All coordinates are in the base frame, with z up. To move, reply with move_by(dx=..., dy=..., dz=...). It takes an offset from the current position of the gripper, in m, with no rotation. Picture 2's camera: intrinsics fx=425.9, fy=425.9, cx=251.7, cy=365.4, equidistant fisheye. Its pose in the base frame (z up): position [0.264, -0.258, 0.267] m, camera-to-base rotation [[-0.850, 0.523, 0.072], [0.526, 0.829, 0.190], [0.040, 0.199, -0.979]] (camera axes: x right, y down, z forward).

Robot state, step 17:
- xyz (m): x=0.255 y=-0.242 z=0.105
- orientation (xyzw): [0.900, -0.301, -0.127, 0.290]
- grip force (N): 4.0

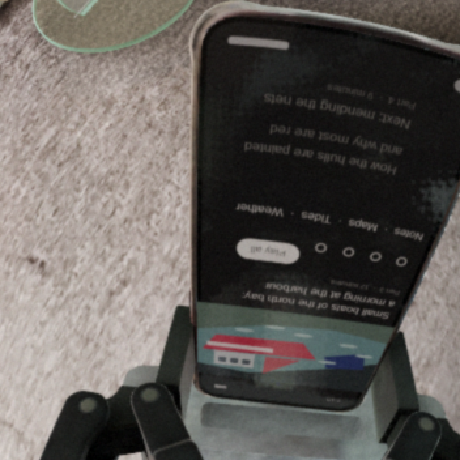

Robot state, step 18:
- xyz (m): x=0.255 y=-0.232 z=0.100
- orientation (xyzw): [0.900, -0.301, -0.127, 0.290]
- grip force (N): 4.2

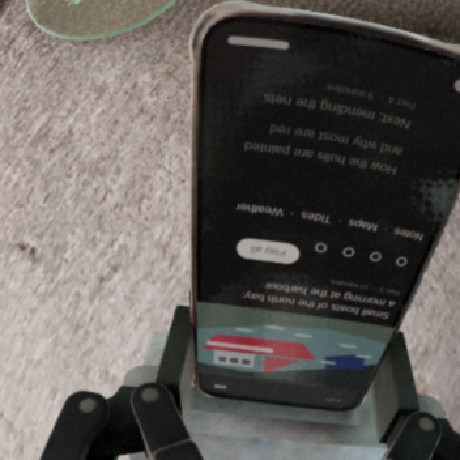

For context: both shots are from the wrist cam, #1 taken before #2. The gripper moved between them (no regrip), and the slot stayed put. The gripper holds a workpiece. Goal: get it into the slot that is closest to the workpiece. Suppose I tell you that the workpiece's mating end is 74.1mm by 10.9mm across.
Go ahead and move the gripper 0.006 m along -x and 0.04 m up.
move_by(dx=-0.006, dy=0.000, dz=0.040)
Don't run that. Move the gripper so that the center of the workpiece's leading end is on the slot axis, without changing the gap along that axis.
move_by(dx=0.000, dy=0.000, dz=0.001)
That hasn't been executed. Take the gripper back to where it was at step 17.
move_by(dx=0.000, dy=-0.010, dz=0.005)
